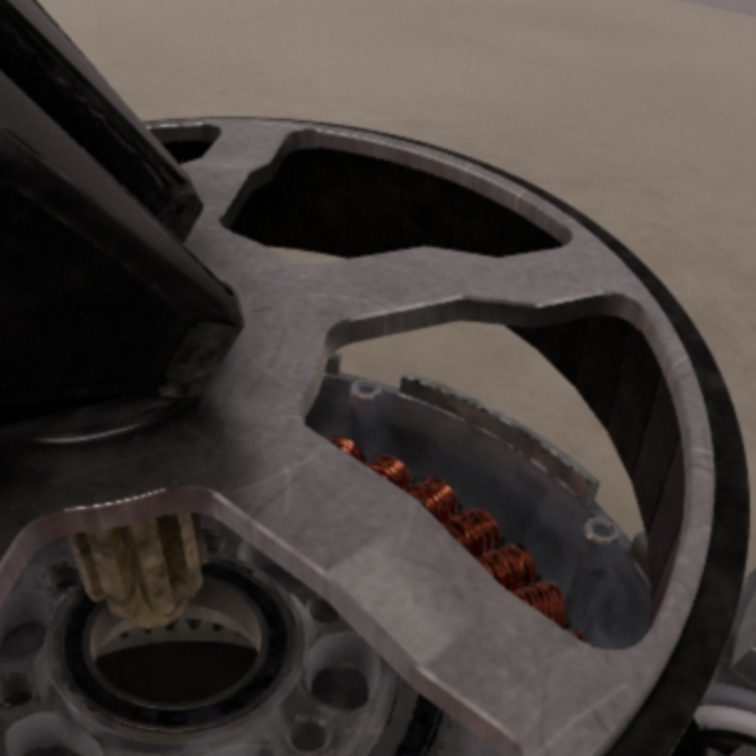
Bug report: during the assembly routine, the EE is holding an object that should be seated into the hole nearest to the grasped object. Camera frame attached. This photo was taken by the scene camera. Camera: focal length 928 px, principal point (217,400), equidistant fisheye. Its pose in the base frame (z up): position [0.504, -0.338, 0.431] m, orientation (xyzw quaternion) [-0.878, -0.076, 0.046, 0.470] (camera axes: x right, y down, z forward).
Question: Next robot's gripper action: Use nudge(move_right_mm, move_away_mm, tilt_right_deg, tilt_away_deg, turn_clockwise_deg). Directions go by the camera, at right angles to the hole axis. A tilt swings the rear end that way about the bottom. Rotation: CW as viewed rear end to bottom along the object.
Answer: nudge(1.7, -1.8, 6, 6, 0)
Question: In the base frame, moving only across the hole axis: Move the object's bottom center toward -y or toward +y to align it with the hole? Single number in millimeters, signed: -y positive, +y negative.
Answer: 1.3
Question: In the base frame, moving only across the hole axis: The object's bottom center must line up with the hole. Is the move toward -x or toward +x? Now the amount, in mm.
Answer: +x, 2.1 mm
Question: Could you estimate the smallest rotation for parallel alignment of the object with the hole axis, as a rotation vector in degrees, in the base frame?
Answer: [-8, 4, 0]
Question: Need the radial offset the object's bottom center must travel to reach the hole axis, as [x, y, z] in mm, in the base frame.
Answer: [2.1, -1.3, 0.0]
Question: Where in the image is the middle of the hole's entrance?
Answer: (175,635)
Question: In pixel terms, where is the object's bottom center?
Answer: (153,600)
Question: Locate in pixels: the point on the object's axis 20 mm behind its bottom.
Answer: (112,432)
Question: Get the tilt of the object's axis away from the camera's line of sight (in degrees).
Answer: 38.2°
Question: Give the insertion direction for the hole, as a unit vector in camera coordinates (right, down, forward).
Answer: [0.01, 0.83, 0.55]
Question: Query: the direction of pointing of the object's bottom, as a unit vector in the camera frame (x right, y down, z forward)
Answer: [0.10, 0.76, 0.65]
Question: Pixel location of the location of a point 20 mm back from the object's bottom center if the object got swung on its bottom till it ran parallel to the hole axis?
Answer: (139,411)
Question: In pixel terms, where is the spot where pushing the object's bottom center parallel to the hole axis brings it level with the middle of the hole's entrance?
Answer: (155,622)
